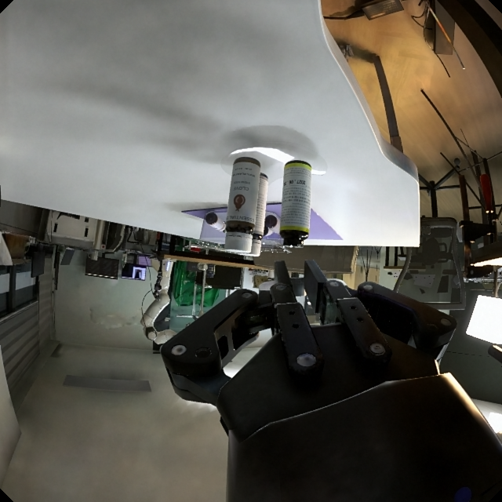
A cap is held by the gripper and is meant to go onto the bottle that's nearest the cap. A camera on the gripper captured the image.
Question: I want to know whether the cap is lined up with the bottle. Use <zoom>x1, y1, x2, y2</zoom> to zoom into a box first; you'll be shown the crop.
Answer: <zoom>260, 220, 360, 320</zoom>
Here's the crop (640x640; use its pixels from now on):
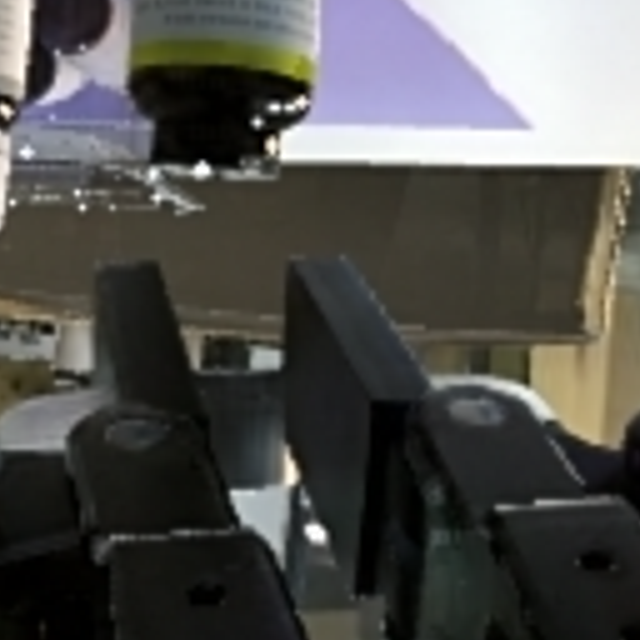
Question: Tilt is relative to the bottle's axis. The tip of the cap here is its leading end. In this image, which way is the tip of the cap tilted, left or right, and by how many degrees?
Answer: Left, 7.2 degrees
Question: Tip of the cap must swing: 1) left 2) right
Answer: 2
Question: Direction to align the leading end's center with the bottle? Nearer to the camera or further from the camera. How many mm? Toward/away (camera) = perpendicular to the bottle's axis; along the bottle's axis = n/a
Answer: Hard to tell from this view: somewhere between 13.0 mm nearer and 9.0 mm further. A closer look or another angle would help.
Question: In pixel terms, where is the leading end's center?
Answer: [208, 370]
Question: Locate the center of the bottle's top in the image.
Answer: [213, 170]
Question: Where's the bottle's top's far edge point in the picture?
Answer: [213, 177]
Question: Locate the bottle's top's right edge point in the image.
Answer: [278, 175]
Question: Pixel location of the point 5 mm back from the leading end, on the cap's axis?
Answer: [209, 412]
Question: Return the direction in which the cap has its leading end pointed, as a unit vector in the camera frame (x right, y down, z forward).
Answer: [-0.02, -0.99, 0.10]
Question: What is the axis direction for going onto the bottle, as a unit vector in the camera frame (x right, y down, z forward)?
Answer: [0.10, -0.99, 0.08]
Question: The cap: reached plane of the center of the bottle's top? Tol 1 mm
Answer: No
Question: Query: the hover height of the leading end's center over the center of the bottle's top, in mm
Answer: 24.6
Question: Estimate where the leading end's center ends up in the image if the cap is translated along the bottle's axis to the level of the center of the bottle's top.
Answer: [226, 165]
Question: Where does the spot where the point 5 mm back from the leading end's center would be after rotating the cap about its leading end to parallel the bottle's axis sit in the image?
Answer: [204, 412]
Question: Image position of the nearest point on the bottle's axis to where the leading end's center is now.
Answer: [195, 369]
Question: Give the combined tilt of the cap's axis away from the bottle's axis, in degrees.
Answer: 7.2
